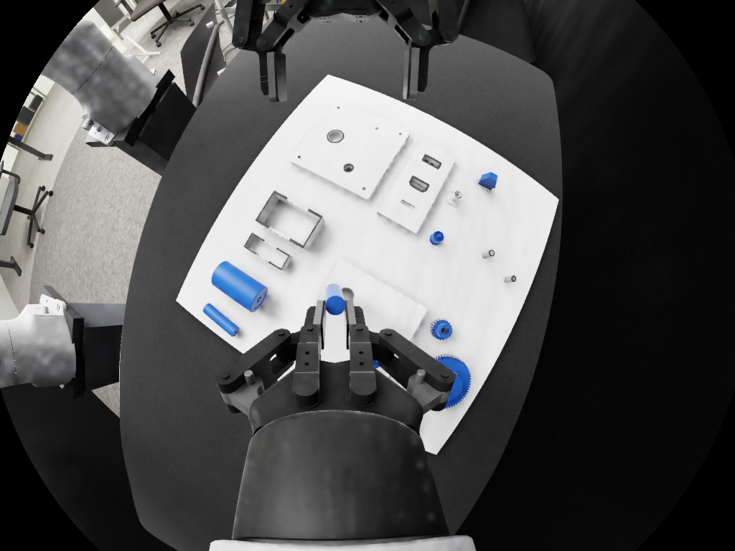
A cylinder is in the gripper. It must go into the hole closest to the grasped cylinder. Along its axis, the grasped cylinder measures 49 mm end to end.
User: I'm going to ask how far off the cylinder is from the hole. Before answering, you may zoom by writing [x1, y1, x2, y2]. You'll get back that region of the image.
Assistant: [280, 230, 380, 330]
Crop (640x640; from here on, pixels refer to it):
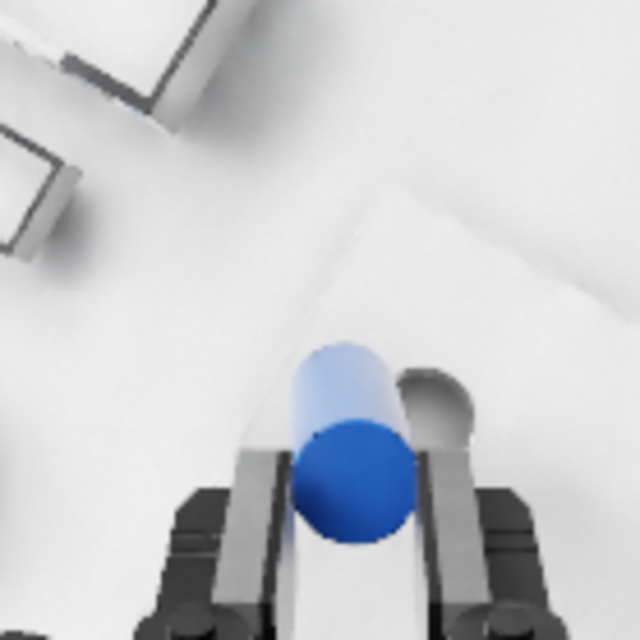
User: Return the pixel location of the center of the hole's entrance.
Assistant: [422, 419]
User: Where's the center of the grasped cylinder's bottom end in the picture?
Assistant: [343, 394]
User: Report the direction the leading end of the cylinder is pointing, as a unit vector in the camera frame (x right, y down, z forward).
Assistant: [-0.15, -0.16, 0.97]
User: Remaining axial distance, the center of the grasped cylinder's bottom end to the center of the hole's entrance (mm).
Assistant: Unclear from nearly end-on: about 12 to 40 mm. A look from the side would help.
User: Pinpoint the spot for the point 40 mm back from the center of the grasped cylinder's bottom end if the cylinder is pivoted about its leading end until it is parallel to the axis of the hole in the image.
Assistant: [307, 386]
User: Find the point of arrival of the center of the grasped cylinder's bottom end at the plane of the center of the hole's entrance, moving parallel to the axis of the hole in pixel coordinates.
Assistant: [358, 397]
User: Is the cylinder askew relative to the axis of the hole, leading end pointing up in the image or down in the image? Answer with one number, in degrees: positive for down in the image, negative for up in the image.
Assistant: -14
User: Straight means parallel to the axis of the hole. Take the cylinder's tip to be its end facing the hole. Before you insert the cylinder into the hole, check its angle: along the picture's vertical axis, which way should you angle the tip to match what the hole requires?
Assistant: Down
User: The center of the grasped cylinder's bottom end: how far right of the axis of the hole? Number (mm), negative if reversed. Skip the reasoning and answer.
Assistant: -10.5
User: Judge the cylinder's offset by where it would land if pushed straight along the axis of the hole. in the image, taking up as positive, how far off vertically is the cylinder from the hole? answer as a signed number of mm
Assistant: +3.5 mm
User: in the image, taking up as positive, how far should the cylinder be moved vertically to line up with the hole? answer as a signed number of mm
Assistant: -3.5 mm
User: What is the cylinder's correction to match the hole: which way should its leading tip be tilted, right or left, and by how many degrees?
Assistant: Right, 8 degrees
